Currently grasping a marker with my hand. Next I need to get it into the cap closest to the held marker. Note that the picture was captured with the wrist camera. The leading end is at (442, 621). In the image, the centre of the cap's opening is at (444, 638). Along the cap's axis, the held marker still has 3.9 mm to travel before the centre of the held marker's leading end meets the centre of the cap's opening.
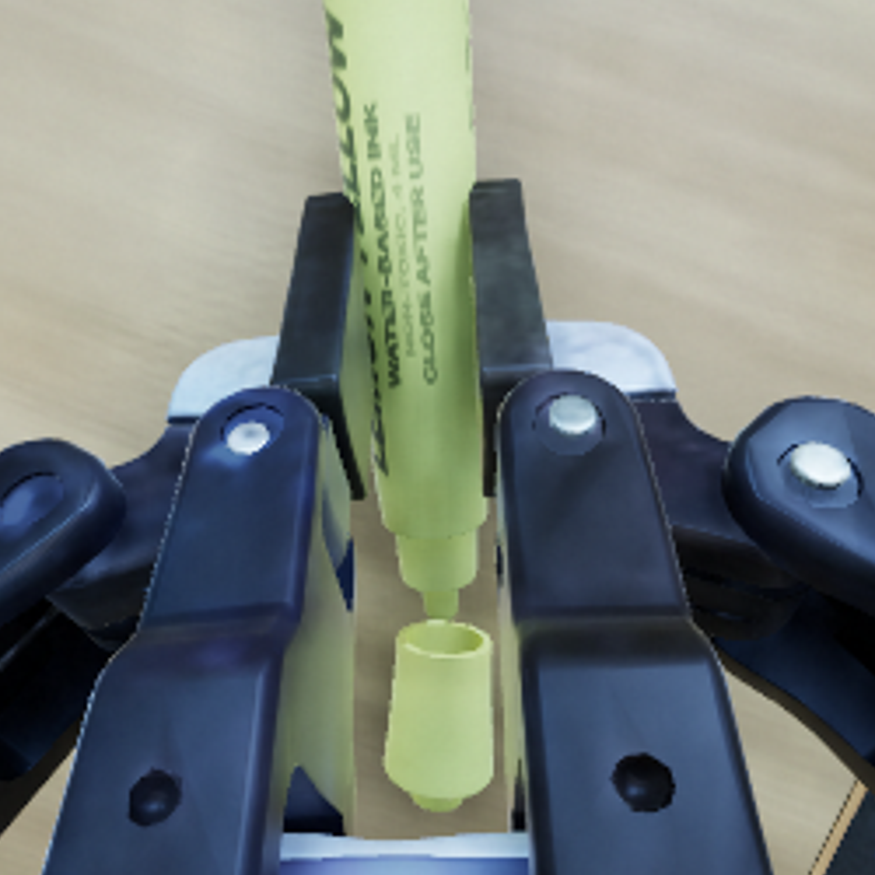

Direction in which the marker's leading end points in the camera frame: [0.08, 0.95, 0.31]
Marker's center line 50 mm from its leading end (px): (419, 317)
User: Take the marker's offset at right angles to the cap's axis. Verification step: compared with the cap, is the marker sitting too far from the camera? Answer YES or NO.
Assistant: NO
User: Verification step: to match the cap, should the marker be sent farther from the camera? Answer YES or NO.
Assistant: YES
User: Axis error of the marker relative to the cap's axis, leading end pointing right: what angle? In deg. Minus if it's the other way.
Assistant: 5.8
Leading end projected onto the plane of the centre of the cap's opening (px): (441, 644)
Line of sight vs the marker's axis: 56.2 degrees
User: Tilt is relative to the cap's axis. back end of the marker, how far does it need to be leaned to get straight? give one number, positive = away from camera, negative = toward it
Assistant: +13.4°
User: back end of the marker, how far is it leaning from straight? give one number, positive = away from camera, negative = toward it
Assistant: -13.4°
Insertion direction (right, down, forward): [-0.04, 1.00, 0.09]
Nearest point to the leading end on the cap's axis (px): (445, 615)
